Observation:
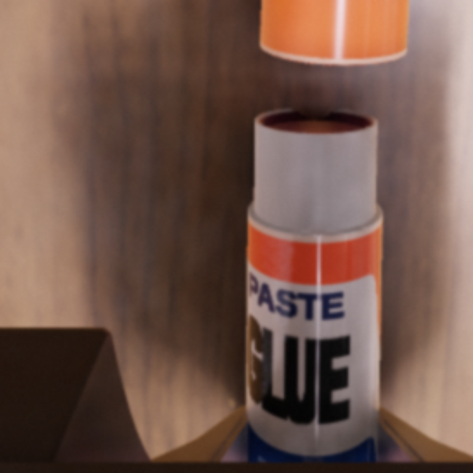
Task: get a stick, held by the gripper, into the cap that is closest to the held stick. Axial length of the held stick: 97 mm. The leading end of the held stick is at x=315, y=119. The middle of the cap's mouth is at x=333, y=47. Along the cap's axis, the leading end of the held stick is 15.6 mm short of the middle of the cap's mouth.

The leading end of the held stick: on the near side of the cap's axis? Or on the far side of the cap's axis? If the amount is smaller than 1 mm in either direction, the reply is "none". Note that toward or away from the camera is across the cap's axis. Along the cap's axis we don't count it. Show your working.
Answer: Leading end at x=315, y=119, cap at x=333, y=47
Gap along the axis ≈ 15.6 mm
Pushed straight in, it lands at x=318, y=42
Its miss has a component of 4.4 px to the far side
Scale that way ≈ 1.15 px/mm
Offset = 4.4 / 1.15 = 3.8 mm
So: Far side
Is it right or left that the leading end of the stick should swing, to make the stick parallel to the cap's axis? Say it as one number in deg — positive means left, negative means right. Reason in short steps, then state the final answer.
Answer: Leading end at x=315, y=119
50 mm back along its center line: x=313, y=364
If it were straight, that would be at x=307, y=346
The difference has a component of 5.9 px right
At about 4.85 px/mm, that's 5.9 / 4.85 = 1.2 mm
Its back end leans asin(1.2 / 50) = 1° that way, so its leading end points left
So: -1
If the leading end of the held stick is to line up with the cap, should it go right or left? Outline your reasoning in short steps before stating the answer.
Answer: Leading end at x=315, y=119, cap at x=333, y=47
Gap along the axis ≈ 15.6 mm
Pushed straight in, it lands at x=318, y=42
Its miss has a component of 14.8 px left
Scale that way ≈ 5.25 px/mm
Offset = 14.8 / 5.25 = 2.8 mm
So: Right
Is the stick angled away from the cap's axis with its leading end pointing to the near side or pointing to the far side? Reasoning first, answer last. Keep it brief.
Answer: Leading end at x=315, y=119
50 mm back along its center line: x=313, y=364
If it were straight, that would be at x=307, y=346
The difference has a component of 18.6 px to the near side
At about 3.31 px/mm, that's 18.6 / 3.31 = 5.6 mm
Its back end leans asin(5.6 / 50) = 6° that way, so its leading end points to the far side
So: Far side
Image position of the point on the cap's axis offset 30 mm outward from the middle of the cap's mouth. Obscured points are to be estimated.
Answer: x=327, y=196
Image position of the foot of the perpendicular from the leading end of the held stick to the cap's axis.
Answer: x=330, y=126
